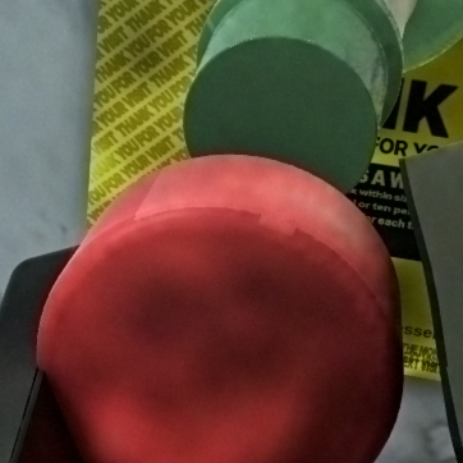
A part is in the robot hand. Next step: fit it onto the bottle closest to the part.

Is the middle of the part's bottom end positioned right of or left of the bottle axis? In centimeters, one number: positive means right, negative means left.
0.04
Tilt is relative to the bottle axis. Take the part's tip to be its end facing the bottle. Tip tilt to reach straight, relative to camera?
8° toward the camera.
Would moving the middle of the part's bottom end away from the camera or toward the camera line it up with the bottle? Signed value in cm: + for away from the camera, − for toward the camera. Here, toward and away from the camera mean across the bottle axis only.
-0.01
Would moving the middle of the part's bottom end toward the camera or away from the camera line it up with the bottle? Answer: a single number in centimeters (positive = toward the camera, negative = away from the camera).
0.01
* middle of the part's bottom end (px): [233, 306]
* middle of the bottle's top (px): [277, 129]
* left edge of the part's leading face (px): [77, 261]
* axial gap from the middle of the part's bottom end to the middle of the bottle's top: 3.57 cm
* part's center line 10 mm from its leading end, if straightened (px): [214, 377]
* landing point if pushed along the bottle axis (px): [281, 131]
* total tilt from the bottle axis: 8°
